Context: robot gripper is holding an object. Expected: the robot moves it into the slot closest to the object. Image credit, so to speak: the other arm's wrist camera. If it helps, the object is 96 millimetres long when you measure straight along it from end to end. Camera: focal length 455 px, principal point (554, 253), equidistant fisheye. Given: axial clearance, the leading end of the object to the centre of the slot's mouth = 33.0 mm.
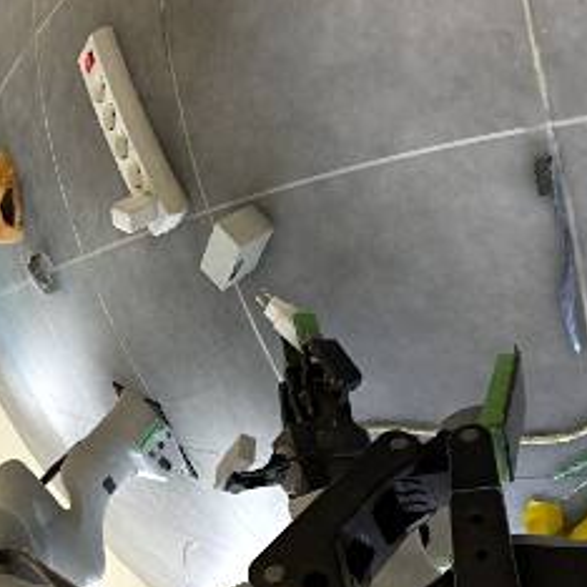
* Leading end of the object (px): (258, 292)
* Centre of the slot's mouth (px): (235, 270)
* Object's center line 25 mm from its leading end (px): (275, 309)
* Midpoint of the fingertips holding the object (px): (295, 324)
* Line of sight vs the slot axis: 73°
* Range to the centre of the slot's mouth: 50.3 cm
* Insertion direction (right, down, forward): [-0.73, -0.65, -0.21]
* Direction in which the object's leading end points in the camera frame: [-0.72, -0.67, -0.20]
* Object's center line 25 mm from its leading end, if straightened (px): (275, 308)
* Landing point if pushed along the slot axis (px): (237, 271)

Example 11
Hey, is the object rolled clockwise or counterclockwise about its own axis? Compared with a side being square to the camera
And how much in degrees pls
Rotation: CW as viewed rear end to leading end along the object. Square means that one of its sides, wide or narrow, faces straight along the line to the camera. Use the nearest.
Unclear from this view: probably between 41° clockwise and 1° clockwise. I'd look again from closer, or from another side.

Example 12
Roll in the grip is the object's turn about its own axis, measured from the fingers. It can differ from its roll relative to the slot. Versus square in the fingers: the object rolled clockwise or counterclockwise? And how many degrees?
Hard to tell from this view: probably between 1° clockwise and 39° counterclockwise. A closer look or another angle would help.

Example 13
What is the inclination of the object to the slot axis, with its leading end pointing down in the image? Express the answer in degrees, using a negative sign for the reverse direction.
-1
